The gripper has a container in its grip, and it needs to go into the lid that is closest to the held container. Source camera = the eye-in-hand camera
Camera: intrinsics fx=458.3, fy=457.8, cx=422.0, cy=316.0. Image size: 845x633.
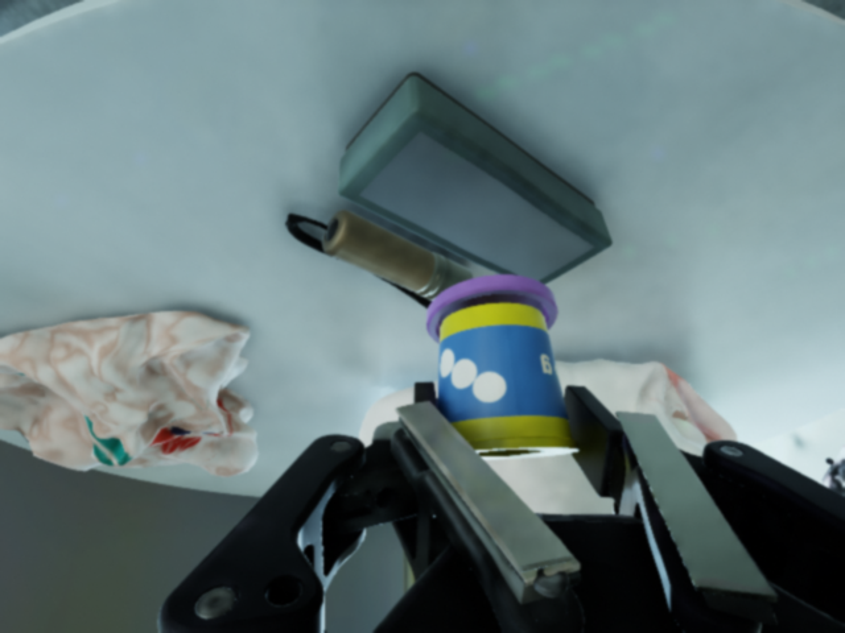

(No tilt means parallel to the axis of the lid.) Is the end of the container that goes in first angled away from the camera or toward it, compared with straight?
toward

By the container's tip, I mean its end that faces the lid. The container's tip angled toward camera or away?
toward

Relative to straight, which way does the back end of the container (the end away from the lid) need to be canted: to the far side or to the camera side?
Camera side

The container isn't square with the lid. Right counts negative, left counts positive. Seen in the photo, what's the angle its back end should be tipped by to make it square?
-2°

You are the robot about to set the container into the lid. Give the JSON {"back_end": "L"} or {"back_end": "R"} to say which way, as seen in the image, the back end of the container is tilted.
{"back_end": "L"}

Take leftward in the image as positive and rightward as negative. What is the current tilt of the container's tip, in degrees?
-2°

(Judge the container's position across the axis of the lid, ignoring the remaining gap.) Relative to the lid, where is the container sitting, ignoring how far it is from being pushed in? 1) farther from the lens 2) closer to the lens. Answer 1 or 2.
2

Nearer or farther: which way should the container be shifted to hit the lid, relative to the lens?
Farther
